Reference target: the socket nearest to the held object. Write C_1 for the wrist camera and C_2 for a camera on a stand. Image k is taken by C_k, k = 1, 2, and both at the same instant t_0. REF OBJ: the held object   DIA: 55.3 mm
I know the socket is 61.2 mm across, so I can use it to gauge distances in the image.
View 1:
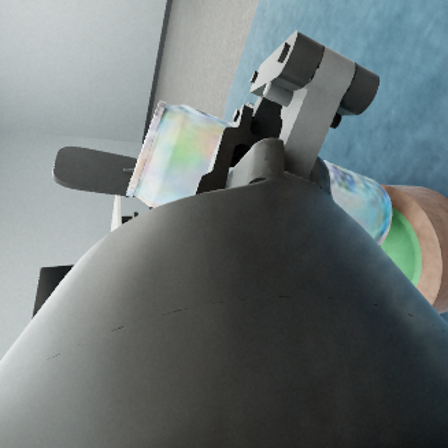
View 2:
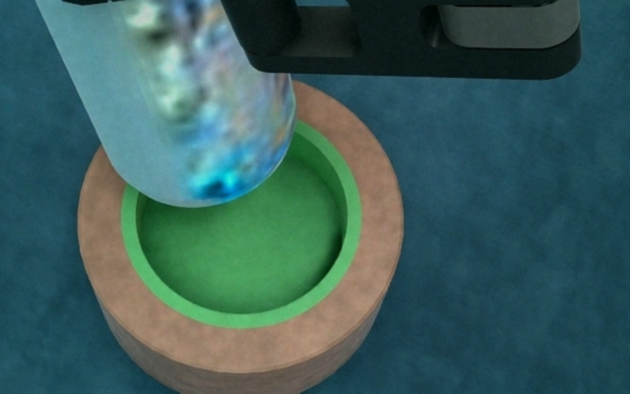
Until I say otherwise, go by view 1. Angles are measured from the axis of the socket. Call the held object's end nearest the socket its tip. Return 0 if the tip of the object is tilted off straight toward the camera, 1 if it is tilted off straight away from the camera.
0
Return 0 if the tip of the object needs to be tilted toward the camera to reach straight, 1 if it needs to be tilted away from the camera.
1
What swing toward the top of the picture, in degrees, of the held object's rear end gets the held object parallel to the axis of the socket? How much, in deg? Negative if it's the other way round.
-16.0
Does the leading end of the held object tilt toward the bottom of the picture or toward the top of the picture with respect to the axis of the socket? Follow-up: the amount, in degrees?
16.0 degrees down
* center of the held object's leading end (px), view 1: (364, 219)
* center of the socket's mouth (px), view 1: (376, 251)
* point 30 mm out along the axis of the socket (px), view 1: (344, 255)
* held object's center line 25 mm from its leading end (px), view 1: (336, 209)
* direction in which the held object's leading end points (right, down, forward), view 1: [0.86, 0.31, 0.40]
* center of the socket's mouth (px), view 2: (242, 212)
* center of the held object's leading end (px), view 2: (205, 136)
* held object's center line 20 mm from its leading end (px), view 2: (190, 90)
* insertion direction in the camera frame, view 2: [-0.07, 0.40, 0.92]
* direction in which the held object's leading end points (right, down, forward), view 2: [0.12, 0.58, 0.81]
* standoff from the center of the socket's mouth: 8 mm
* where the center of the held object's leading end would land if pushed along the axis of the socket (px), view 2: (206, 149)
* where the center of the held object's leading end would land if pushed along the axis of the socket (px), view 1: (372, 218)
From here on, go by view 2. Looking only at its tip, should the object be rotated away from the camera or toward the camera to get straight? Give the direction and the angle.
Away from the camera, 13.0°
